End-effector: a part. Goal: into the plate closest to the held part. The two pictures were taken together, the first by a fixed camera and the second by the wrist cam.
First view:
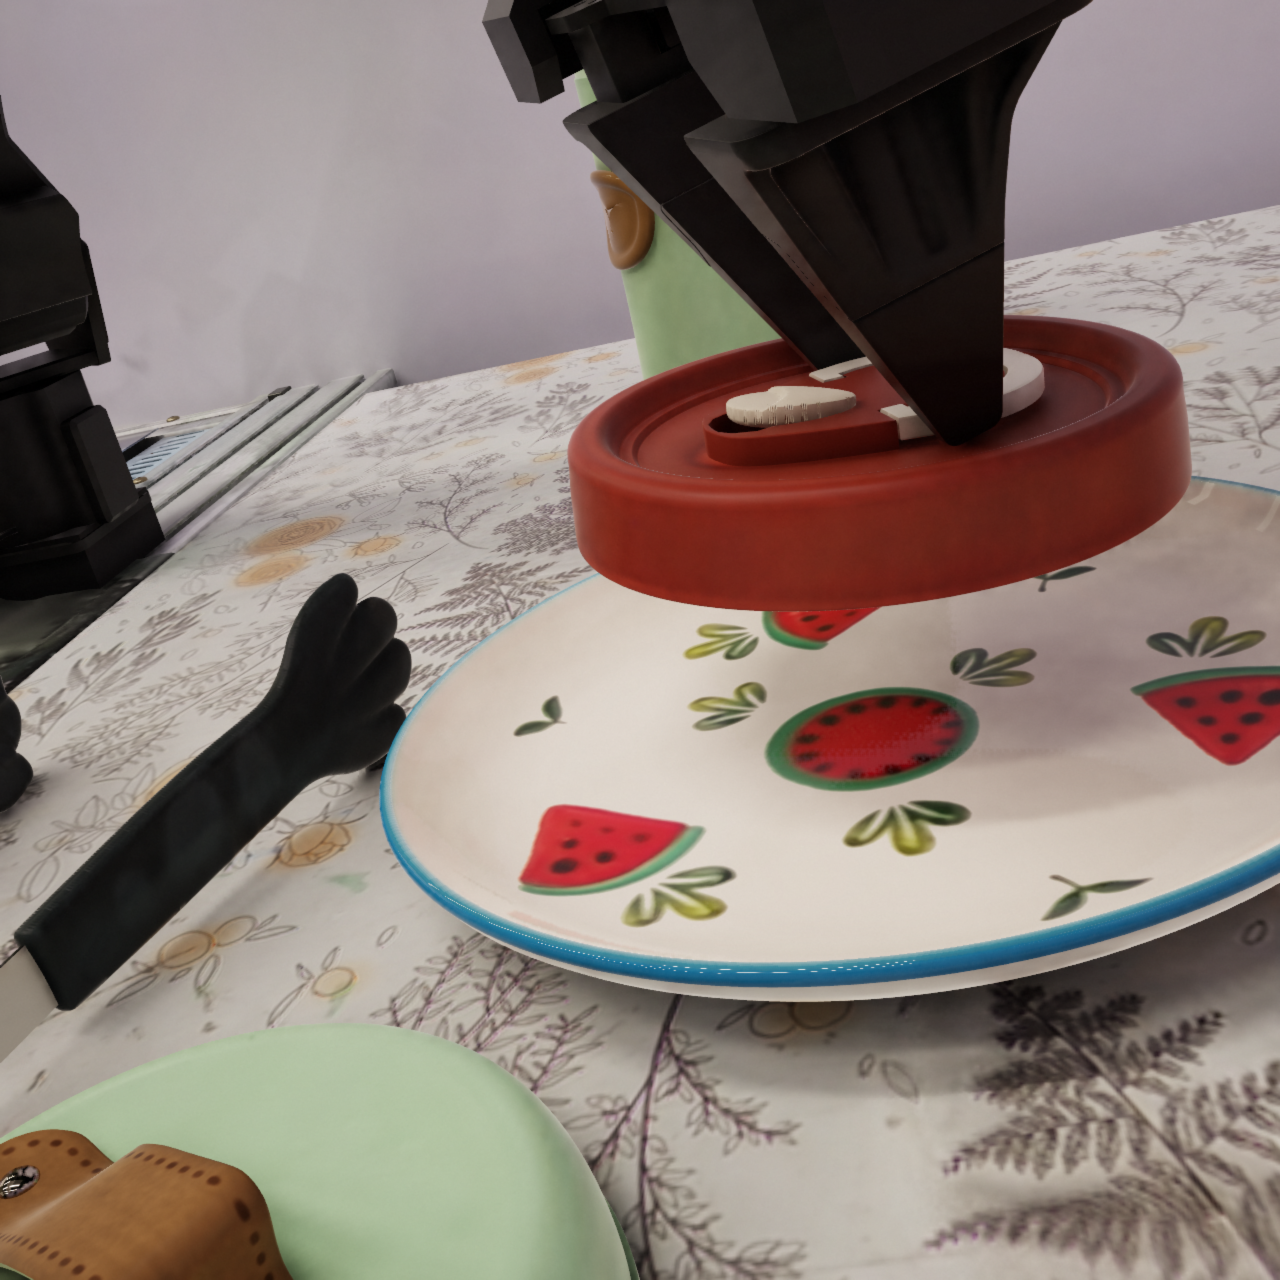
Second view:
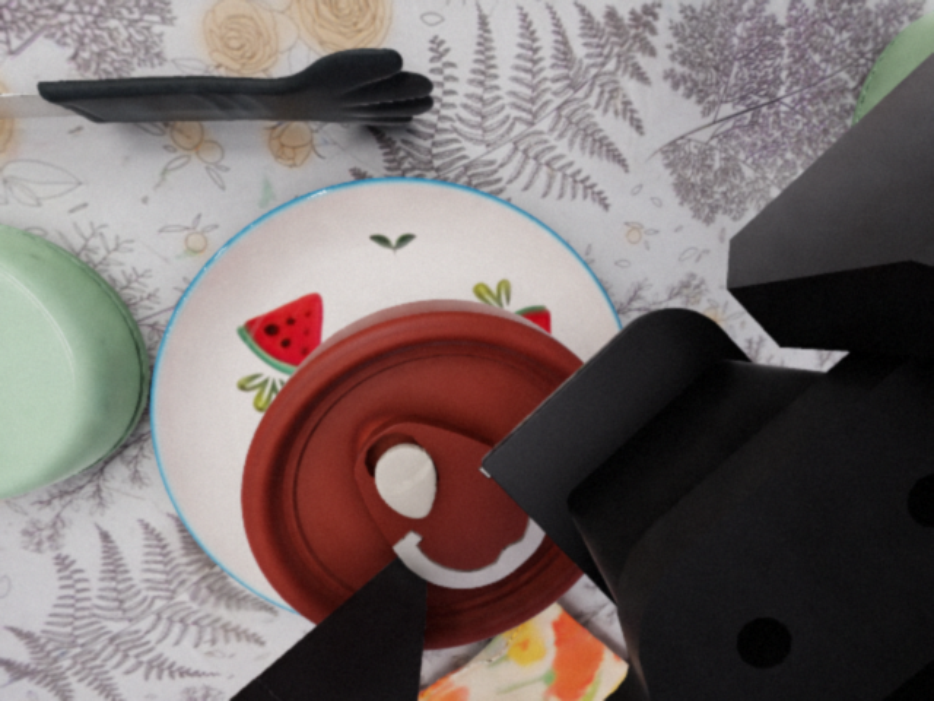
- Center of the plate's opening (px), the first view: (879, 649)
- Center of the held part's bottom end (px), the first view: (871, 488)
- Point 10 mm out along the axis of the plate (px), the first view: (870, 604)
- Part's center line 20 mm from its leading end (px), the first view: (861, 389)
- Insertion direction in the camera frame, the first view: [0.23, 0.90, 0.38]
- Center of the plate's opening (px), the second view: (416, 431)
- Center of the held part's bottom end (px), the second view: (444, 467)
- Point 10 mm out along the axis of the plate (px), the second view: (417, 442)
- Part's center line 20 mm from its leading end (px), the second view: (450, 505)
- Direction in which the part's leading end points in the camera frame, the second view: [-0.16, -0.25, 0.96]
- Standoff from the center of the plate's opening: 30.6 mm
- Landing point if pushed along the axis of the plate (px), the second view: (438, 431)
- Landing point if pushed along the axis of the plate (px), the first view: (896, 629)
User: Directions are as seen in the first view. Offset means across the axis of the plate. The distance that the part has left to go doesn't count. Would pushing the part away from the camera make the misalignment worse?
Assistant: Yes
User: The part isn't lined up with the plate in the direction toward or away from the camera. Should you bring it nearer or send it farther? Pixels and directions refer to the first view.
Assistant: Nearer
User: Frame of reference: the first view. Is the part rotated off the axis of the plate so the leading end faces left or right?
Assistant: Left
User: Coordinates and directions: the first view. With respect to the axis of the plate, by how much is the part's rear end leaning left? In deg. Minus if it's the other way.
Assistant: -4
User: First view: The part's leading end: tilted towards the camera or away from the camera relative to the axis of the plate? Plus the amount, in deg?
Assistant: Away, 1°
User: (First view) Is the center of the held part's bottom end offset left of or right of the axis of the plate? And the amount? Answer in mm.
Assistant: Right, 4.2 mm
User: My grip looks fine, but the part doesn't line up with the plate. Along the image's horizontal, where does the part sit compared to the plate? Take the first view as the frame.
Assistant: To the right of it.
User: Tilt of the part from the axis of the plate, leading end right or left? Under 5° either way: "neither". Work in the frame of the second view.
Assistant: neither
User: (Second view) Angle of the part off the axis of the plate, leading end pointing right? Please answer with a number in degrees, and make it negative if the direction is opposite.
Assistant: -1
